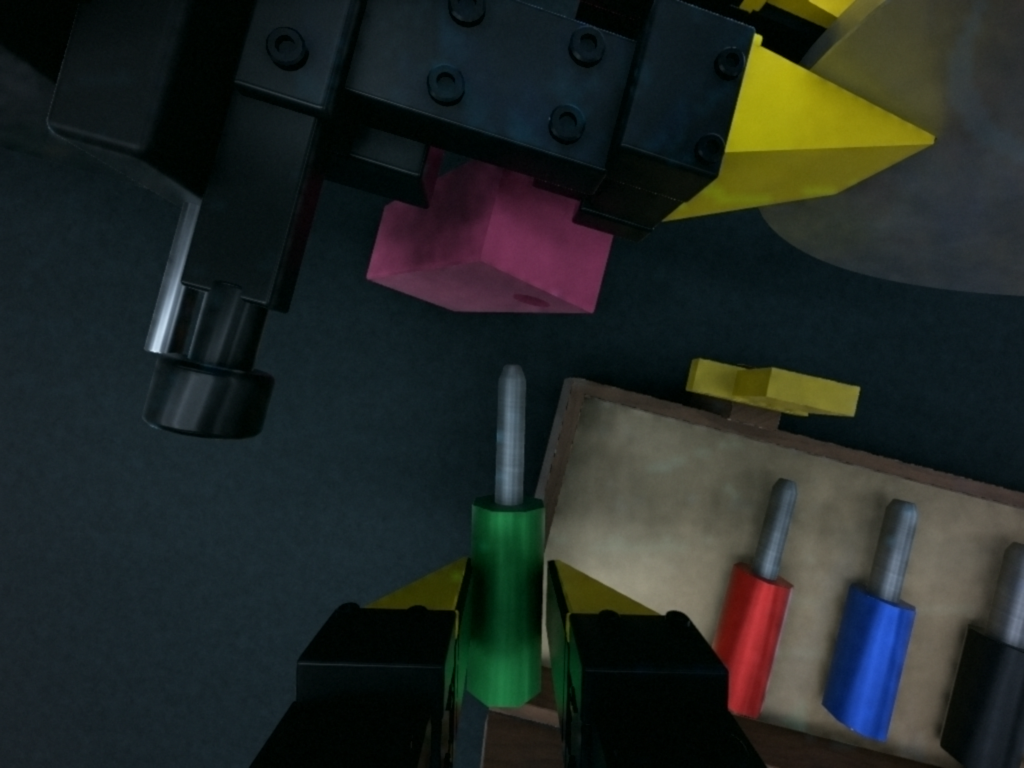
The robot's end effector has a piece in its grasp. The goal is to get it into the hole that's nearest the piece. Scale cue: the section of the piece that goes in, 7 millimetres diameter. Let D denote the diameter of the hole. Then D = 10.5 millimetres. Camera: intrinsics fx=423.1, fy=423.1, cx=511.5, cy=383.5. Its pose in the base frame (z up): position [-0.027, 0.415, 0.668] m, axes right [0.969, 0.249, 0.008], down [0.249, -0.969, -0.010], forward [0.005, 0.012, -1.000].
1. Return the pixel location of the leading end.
(512, 365)

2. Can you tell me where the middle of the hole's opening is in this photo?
(530, 300)

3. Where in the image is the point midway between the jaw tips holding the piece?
(506, 592)

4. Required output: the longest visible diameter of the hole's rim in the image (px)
39 px

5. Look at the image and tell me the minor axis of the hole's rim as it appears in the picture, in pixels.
8 px

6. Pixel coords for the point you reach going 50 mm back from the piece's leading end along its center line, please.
(507, 561)

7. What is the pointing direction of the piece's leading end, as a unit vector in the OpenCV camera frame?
[0.03, -1.00, 0.03]

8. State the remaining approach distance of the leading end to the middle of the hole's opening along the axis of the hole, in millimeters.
18 mm

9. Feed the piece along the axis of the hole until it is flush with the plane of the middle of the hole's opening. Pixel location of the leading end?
(529, 298)

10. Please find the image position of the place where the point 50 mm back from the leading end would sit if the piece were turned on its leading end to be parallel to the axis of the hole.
(464, 553)

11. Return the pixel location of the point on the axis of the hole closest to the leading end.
(514, 366)

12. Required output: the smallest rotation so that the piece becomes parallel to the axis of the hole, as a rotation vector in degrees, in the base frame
[1, 0, -13]

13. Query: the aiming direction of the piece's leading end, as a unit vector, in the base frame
[-0.22, 0.97, -0.02]

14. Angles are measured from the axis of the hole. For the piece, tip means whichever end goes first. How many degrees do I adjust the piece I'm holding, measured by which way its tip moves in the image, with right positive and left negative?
13°

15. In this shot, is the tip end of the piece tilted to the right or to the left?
It's tilted to the left.

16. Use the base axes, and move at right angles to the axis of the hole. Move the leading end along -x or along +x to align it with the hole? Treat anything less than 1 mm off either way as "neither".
neither

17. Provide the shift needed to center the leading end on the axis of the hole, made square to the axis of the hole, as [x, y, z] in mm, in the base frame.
[0.4, 0.0, -2.6]

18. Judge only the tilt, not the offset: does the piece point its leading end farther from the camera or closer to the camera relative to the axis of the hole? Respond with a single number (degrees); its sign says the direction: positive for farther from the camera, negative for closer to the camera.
1

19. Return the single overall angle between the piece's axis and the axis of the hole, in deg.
13°
